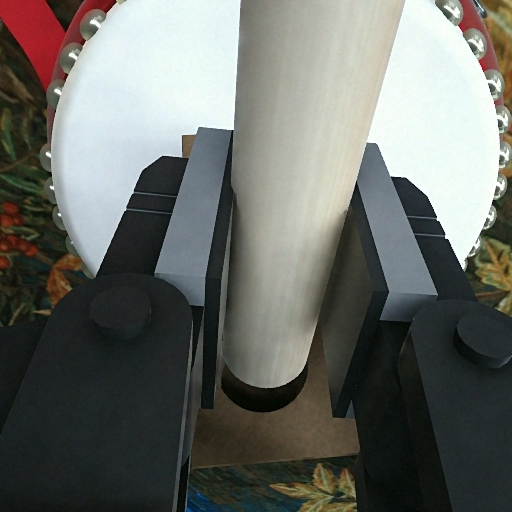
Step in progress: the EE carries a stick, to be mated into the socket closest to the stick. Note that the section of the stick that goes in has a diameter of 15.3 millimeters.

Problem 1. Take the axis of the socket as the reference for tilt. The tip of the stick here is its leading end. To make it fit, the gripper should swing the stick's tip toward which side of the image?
Right

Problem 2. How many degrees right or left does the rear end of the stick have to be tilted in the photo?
4° left.

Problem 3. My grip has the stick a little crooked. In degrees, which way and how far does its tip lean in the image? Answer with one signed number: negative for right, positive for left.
4°

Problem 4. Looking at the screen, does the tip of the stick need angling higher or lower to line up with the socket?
Higher
